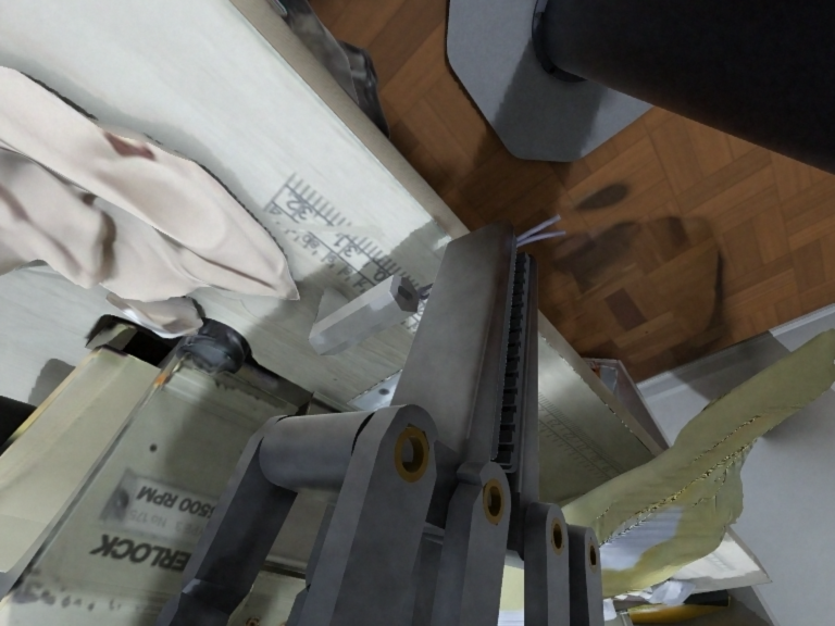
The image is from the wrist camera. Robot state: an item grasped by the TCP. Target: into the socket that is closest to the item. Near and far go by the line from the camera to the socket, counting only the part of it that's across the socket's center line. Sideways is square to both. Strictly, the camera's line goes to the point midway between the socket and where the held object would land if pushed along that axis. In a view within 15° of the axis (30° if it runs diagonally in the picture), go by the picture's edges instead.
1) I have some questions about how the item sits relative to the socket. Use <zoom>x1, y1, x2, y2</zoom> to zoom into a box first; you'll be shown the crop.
<zoom>350, 240, 460, 350</zoom>
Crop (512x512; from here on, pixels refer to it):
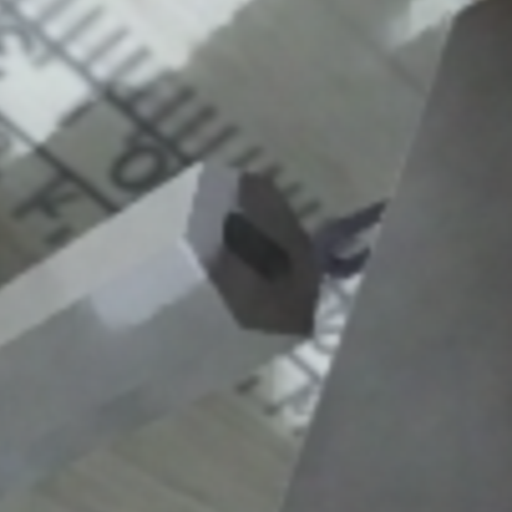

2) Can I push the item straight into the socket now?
No. Swing the item's tail end 7° toward the viewer, pivoting on its leading end. Move the item 3.2 mm toward the top of the picture. Then guide it straight in.
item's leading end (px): (318, 265)
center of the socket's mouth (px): (257, 250)
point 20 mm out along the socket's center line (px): (462, 134)
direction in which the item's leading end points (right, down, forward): [-0.78, 0.40, 0.49]
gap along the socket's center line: 3.9 mm
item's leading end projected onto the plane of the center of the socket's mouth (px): (280, 285)
